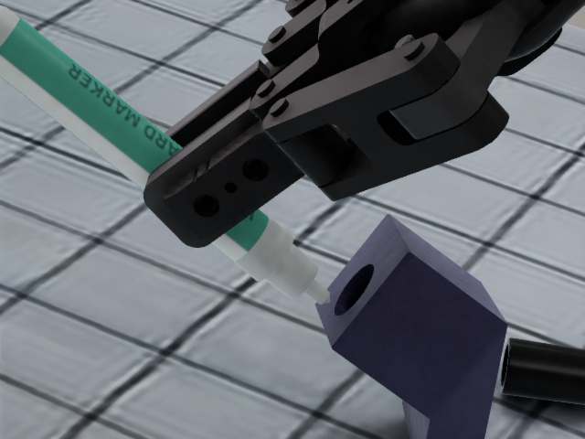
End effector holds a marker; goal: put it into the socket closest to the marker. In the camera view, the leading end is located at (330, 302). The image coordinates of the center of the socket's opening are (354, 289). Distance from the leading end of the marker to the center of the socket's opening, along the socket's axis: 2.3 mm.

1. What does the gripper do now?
Tilt the marker's tail end 3 deg toward the bottom of the picture, pivoting on its leading end. Shift the marker 6.2 mm toward the top of the picture and 2.9 mm toward the viewer. Then guide it straight in.
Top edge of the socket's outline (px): (372, 264)
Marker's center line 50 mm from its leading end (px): (182, 184)
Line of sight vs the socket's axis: 73 deg
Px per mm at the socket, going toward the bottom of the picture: 3.9
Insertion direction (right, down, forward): [0.78, 0.57, 0.25]
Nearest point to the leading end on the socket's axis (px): (347, 284)
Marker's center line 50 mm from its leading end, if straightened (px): (176, 191)
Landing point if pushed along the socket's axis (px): (337, 307)
